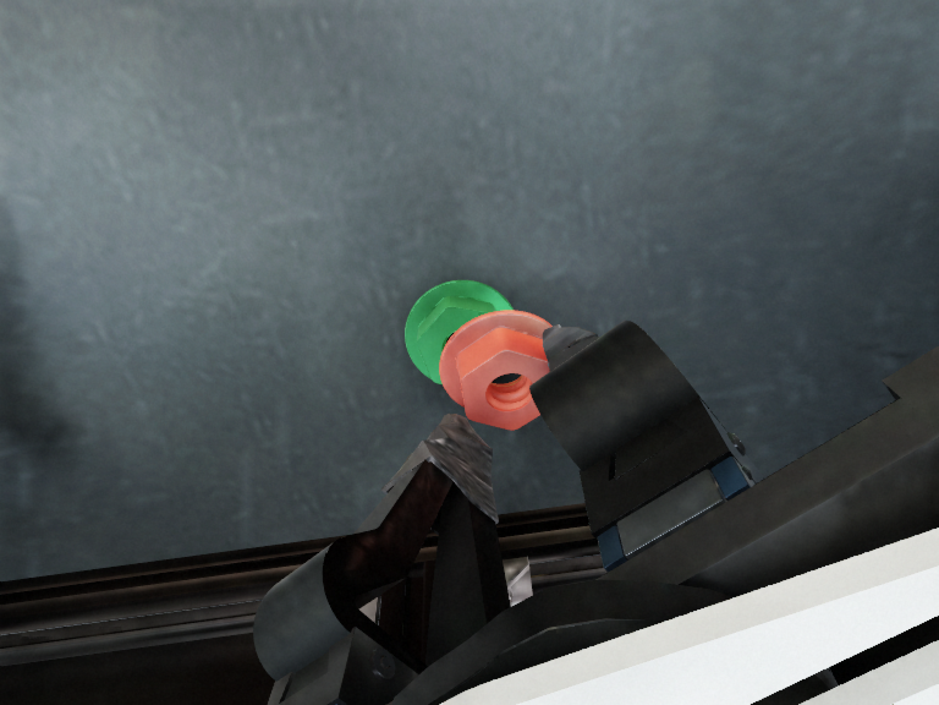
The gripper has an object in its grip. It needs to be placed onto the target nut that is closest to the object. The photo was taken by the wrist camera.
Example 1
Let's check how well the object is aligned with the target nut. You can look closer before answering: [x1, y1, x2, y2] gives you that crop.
[360, 200, 640, 480]
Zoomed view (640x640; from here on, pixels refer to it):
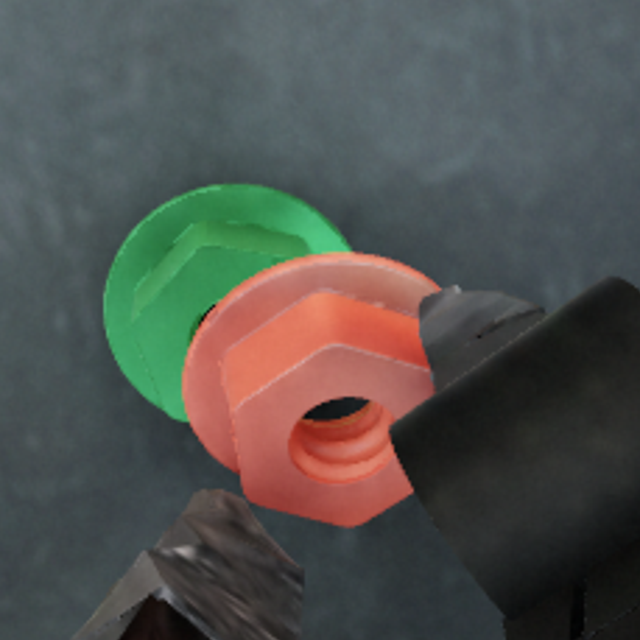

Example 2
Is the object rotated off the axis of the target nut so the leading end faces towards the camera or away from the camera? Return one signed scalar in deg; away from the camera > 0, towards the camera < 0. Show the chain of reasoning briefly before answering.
If it were straight, the object would be seen about 24° from end-on
It's seen about 38° from end-on
Its tail end leans 38 - 24 = 14° away from the camera, so its leading end points towards the camera
Answer: -14

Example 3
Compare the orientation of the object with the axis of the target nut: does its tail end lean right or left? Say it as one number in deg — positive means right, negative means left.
1

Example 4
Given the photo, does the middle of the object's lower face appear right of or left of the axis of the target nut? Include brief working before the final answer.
Leading end at (327, 373), target nut at (238, 343)
Gap along the axis ≈ 10.7 mm
Pushed straight on, it lands at (319, 340)
Its miss has a component of 80.9 px right
Scale that way ≈ 8.04 px/mm
Offset = 80.9 / 8.04 = 10.1 mm
Answer: right

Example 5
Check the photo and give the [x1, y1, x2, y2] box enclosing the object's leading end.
[181, 248, 470, 484]

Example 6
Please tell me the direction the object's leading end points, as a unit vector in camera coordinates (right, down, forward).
[-0.10, -0.58, 0.81]

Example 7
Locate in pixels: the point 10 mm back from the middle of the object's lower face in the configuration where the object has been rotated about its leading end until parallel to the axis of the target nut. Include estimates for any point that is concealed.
(335, 408)
